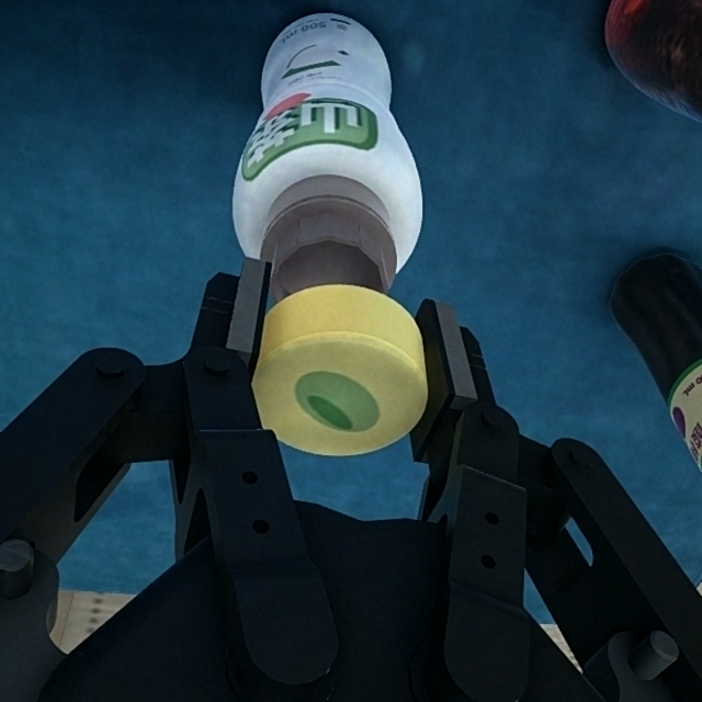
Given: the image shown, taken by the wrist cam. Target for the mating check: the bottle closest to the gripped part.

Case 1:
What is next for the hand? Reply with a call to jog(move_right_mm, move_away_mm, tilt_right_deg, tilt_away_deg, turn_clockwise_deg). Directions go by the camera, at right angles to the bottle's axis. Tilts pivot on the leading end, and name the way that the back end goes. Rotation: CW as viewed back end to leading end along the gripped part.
jog(-2.3, 6.1, 2, -8, 0)
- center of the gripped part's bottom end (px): (338, 347)
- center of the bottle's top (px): (328, 289)
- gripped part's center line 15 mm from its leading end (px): (337, 393)
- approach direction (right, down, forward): [-0.03, -0.59, 0.81]
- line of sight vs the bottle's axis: 31°
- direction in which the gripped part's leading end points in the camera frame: [0.00, -0.69, 0.72]
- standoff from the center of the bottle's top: 37 mm
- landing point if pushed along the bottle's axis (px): (336, 271)
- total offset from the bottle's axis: 6 mm
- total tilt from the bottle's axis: 8°
